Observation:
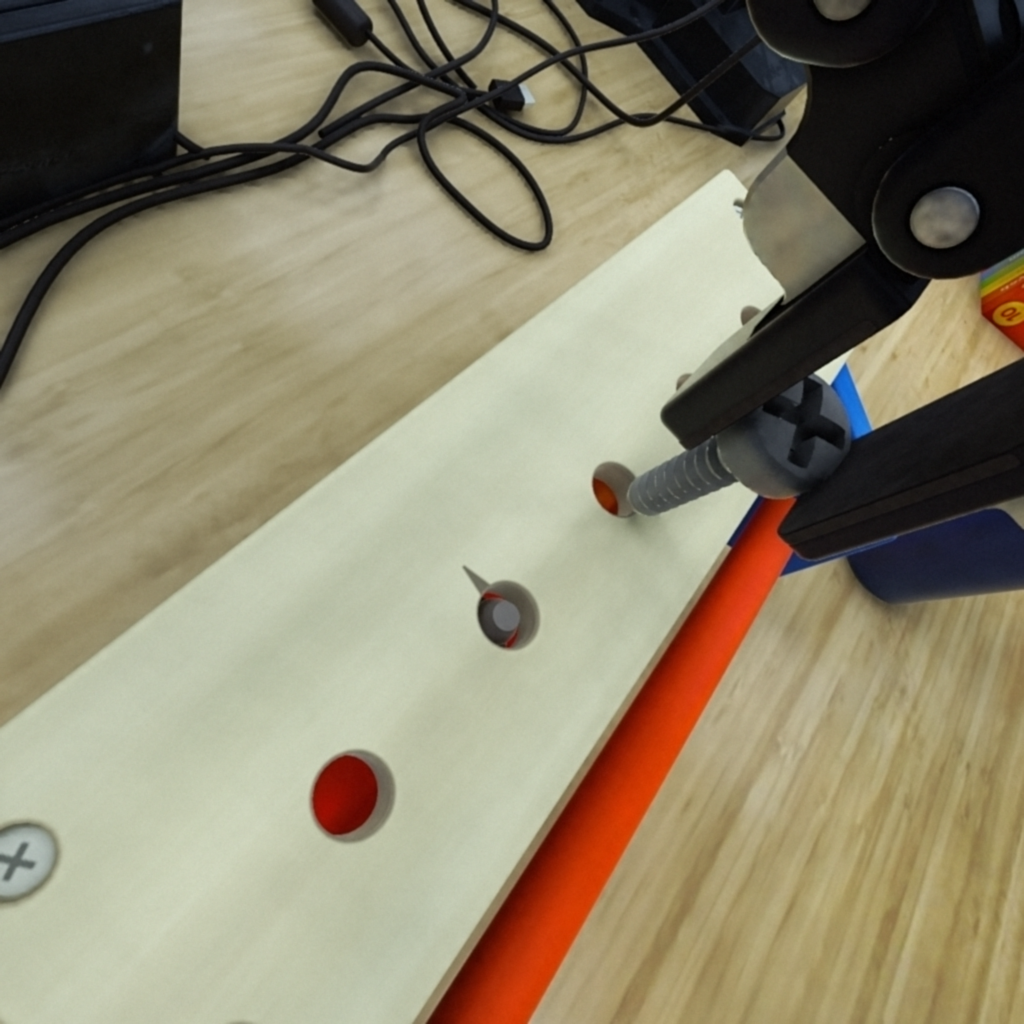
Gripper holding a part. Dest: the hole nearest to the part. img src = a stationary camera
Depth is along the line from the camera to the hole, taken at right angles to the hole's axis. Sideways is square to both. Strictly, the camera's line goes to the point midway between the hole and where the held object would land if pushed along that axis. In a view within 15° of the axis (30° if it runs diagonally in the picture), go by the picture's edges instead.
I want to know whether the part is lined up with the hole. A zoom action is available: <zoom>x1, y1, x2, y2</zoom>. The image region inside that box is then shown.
<zoom>510, 380, 760, 630</zoom>
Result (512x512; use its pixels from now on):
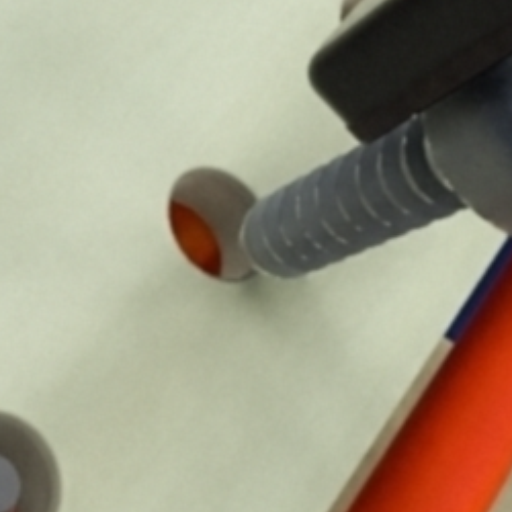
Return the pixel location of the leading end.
[262, 246]
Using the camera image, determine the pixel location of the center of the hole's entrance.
[219, 223]
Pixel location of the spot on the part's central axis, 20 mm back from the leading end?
[369, 195]
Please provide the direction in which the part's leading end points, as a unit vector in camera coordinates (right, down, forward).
[-0.31, 0.21, 0.92]
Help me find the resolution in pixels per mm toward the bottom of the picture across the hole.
9.4
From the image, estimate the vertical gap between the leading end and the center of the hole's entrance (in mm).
3
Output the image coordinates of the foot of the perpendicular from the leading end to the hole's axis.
[234, 214]
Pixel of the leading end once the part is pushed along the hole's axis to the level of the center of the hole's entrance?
[247, 254]
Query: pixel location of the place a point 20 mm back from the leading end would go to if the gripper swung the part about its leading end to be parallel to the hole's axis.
[391, 171]
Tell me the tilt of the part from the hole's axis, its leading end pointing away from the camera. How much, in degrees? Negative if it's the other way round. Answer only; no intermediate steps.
+11
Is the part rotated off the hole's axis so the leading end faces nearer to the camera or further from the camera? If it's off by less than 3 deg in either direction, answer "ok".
further
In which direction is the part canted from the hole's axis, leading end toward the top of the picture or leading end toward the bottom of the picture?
up
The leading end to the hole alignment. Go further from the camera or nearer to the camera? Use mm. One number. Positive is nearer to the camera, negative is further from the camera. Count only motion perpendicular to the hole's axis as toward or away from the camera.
+1
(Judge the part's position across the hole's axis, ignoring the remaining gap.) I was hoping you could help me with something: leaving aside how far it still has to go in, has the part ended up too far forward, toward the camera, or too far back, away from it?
back
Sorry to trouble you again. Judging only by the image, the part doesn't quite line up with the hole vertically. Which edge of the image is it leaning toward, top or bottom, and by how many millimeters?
Bottom, 4 mm
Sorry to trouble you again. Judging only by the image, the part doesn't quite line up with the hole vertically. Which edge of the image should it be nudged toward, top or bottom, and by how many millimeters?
Top, 4 mm
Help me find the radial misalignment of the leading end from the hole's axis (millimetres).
4
